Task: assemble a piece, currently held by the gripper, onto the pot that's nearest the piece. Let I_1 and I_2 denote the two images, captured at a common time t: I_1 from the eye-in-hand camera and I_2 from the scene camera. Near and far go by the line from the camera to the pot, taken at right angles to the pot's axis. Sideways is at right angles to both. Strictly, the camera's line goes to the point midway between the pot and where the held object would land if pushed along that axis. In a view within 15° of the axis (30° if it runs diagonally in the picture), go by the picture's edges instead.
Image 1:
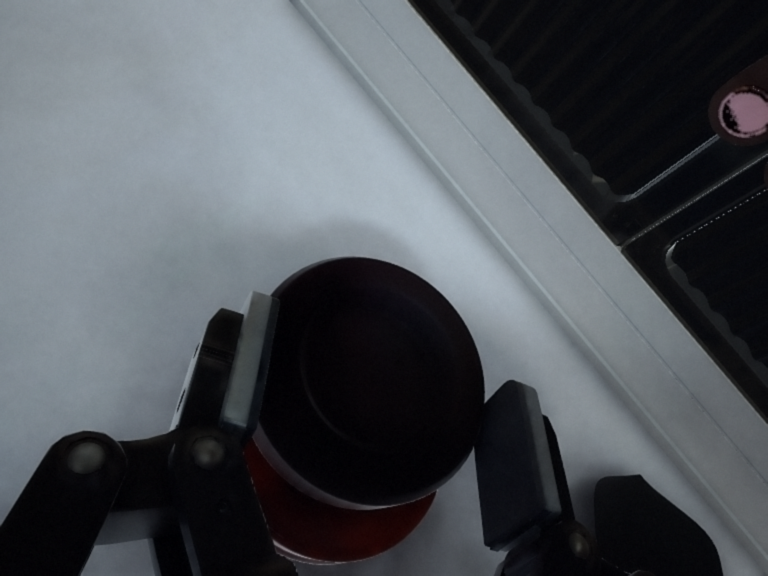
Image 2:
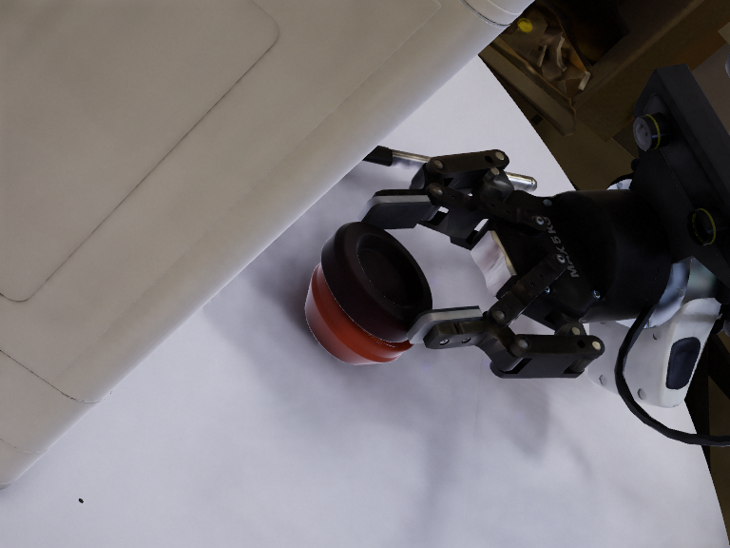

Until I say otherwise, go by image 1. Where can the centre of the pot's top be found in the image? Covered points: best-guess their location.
[343, 431]
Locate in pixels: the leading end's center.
[356, 384]
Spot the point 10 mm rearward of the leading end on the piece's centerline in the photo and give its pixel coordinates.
[371, 373]
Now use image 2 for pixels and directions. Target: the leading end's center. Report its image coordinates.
[367, 289]
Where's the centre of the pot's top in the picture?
[374, 296]
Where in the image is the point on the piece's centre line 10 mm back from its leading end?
[380, 278]
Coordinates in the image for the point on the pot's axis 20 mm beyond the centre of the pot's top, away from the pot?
[400, 275]
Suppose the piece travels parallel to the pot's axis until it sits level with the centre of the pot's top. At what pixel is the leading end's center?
[360, 295]
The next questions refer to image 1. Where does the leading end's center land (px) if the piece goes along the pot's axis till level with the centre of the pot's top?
[348, 390]
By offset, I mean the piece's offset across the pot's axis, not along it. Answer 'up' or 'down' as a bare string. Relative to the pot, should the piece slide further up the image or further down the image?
down
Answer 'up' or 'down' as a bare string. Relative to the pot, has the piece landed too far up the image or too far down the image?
up
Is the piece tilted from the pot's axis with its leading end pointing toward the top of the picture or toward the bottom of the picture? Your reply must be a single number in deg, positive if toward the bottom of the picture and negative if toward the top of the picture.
-1
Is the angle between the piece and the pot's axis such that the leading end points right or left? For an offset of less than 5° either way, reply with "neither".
neither
